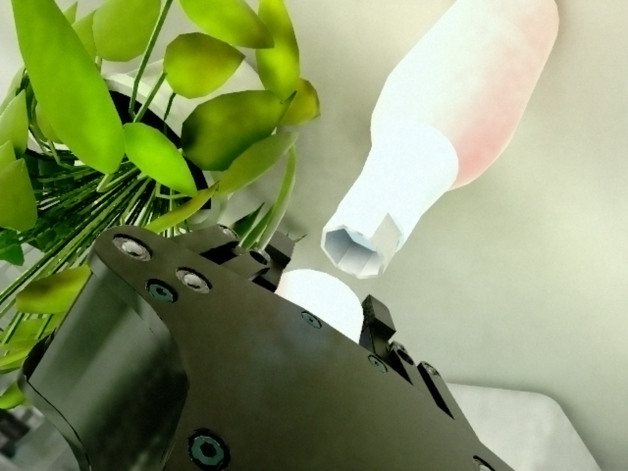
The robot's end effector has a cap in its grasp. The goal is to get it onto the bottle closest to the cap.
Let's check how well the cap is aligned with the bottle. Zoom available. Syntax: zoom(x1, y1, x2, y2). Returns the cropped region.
zoom(270, 160, 460, 350)
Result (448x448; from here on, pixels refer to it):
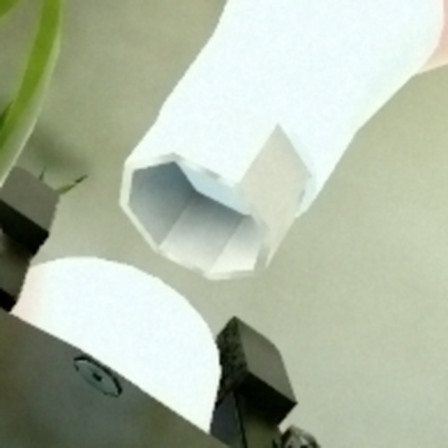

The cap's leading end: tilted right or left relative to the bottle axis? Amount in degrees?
9 degrees left

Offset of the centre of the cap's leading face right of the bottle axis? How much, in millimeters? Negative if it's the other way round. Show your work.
Leading end at (101, 356), bottle at (193, 219)
Gap along the axis ≈ 25.3 mm
Pushed straight on, it lands at (192, 219)
Its miss has a component of 1.0 px left
Scale that way ≈ 7.22 px/mm
Offset = 1.0 / 7.22 = 0.1 mm
So: -0.1

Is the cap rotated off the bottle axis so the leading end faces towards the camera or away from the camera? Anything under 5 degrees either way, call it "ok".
Away

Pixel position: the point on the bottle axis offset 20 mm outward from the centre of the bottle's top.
(122, 325)

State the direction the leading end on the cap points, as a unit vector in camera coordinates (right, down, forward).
[0.24, -0.51, 0.83]

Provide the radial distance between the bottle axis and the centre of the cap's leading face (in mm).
0.1
